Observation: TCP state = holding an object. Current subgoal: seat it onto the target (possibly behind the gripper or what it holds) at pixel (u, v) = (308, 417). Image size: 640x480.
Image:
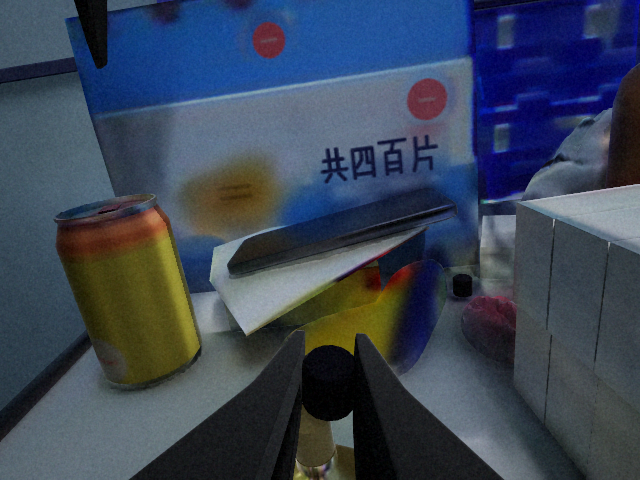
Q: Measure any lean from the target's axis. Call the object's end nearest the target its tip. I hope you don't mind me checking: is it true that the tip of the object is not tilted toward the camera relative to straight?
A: Yes
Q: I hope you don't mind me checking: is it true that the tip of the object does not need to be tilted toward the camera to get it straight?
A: No
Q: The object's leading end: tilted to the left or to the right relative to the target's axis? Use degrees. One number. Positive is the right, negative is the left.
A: -8.3
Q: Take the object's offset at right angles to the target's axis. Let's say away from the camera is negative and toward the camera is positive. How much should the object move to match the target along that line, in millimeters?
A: +2.3 mm
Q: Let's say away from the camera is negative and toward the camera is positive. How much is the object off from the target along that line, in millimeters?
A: -2.3 mm
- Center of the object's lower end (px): (328, 399)
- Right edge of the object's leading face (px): (355, 396)
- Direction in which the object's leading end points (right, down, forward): [-0.02, 0.89, 0.45]
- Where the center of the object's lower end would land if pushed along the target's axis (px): (329, 406)
